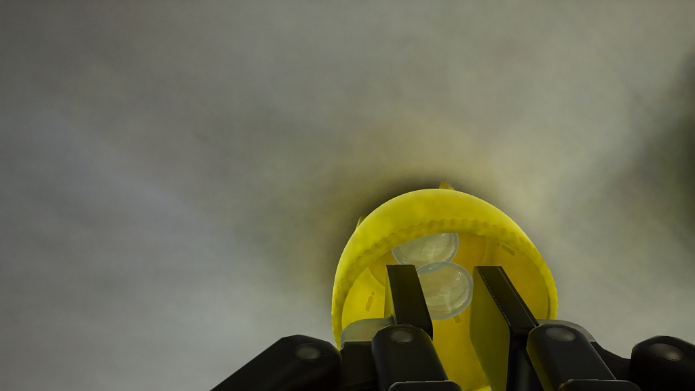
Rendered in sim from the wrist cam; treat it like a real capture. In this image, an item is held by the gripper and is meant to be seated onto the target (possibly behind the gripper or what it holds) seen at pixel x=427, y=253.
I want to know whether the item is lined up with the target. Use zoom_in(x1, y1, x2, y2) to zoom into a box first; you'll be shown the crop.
zoom_in(390, 200, 520, 330)
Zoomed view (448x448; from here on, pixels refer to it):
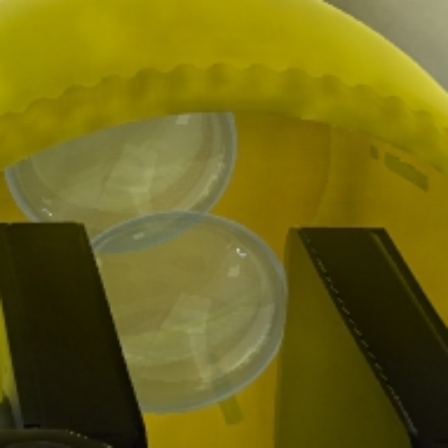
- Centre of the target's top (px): [129, 182]
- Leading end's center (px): [164, 289]
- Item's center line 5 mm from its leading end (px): [173, 336]
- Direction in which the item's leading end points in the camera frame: [-0.02, -0.62, 0.79]

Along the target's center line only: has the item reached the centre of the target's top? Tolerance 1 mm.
No
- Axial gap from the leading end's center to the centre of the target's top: 12 mm
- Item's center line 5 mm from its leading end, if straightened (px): [175, 328]
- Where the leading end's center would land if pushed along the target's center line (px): [140, 205]

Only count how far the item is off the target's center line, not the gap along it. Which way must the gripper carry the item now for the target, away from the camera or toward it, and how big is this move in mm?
Toward the camera, 3 mm.

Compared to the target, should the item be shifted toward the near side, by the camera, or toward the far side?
Toward the near side, 3 mm.

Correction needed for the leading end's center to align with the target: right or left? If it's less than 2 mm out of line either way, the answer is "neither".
neither

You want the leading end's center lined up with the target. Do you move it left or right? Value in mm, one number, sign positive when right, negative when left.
0

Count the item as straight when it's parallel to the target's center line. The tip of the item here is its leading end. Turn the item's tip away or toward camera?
away

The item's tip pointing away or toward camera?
toward
